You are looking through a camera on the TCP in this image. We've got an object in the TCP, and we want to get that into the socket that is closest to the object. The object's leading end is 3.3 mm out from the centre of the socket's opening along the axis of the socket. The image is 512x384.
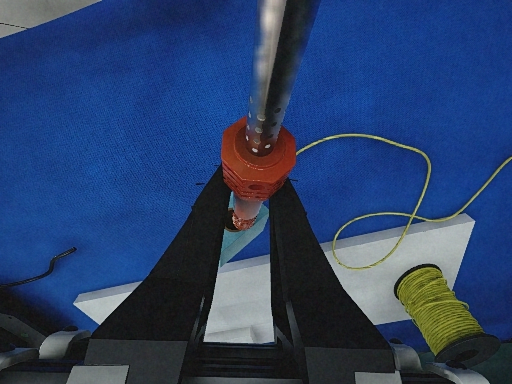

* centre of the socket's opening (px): (234, 219)
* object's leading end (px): (243, 219)
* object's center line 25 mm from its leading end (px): (245, 211)
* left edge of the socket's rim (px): (222, 217)
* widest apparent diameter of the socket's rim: 23 px
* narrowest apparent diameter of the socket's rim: 20 px
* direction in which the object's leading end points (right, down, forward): [-0.10, 0.34, 0.94]
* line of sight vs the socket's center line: 24.8°
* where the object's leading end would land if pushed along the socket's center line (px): (243, 221)
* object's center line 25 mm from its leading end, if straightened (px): (246, 204)
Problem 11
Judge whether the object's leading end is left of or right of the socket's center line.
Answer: right
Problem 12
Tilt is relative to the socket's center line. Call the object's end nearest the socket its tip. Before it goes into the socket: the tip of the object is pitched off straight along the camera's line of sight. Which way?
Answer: Away from the lens
